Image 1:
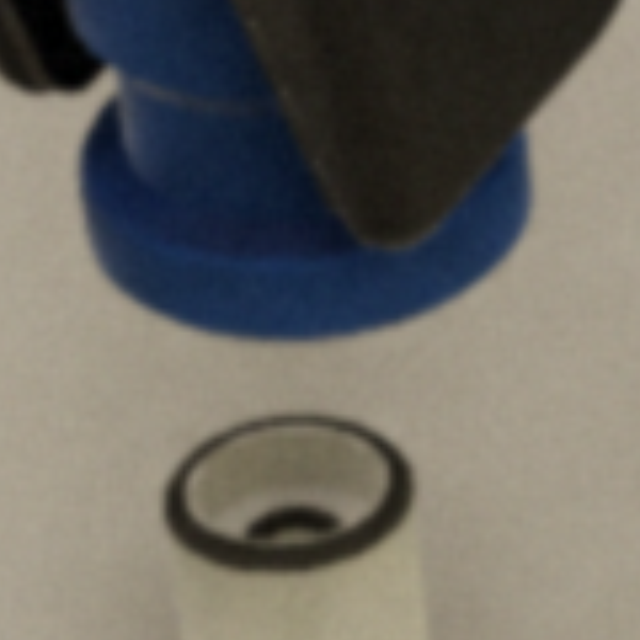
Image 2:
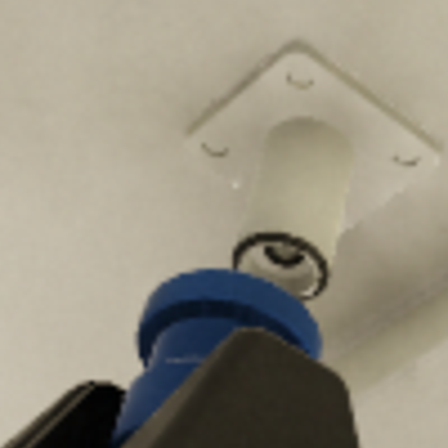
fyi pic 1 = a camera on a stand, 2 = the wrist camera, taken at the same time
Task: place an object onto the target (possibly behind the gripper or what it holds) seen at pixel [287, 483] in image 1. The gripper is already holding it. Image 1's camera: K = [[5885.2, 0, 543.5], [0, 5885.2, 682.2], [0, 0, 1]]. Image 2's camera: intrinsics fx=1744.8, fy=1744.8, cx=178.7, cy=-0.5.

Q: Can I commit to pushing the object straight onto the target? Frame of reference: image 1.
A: Not yet. Shift the object 2 mm left and 2 mm toward the camera. Then guide it straight on.
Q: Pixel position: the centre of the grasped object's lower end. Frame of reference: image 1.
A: (310, 221)
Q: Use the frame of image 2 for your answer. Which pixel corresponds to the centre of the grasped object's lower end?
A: (232, 328)
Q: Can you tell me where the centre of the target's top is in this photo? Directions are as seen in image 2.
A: (279, 272)
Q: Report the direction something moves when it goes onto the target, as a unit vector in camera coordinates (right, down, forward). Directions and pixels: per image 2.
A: [0.22, -0.61, 0.76]
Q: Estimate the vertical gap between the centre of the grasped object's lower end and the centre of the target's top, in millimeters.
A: 9
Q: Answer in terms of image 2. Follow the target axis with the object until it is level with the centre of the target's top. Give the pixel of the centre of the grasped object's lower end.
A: (253, 251)
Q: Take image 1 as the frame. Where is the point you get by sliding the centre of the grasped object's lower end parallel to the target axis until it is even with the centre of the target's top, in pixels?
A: (334, 434)
